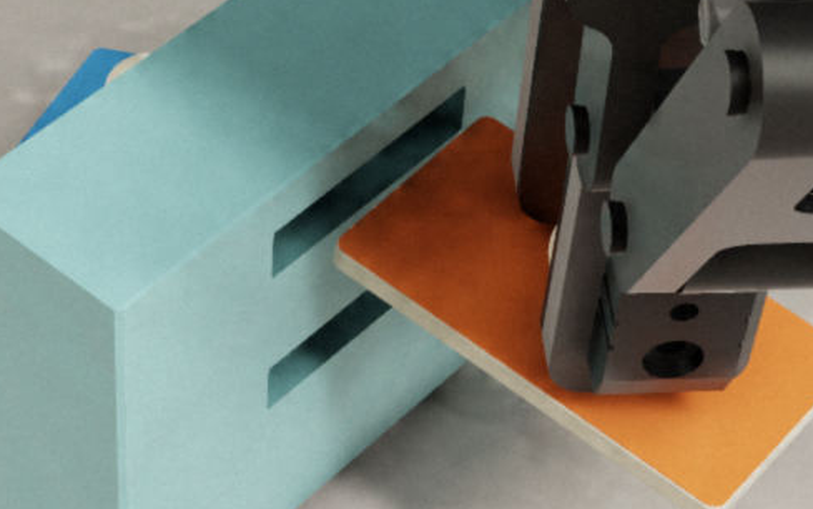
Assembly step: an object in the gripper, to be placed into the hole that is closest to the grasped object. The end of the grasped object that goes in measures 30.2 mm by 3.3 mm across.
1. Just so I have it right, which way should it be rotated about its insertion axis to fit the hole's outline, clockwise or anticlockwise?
Anticlockwise

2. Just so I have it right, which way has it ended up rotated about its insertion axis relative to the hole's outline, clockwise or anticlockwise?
Clockwise

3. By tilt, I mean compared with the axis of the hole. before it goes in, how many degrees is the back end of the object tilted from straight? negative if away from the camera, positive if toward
-6°

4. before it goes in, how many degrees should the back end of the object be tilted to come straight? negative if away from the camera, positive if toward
+6°

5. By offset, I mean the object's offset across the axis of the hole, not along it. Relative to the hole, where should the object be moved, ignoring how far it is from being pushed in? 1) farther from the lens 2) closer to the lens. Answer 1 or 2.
2

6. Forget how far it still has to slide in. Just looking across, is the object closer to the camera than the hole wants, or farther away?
farther away

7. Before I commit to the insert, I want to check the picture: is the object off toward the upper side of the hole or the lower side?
It's off toward the upper side in the picture.

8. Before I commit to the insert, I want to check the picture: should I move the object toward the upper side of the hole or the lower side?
Move it toward the lower side in the picture.

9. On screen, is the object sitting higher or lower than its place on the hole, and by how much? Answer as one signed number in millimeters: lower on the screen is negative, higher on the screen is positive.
+1.9 mm
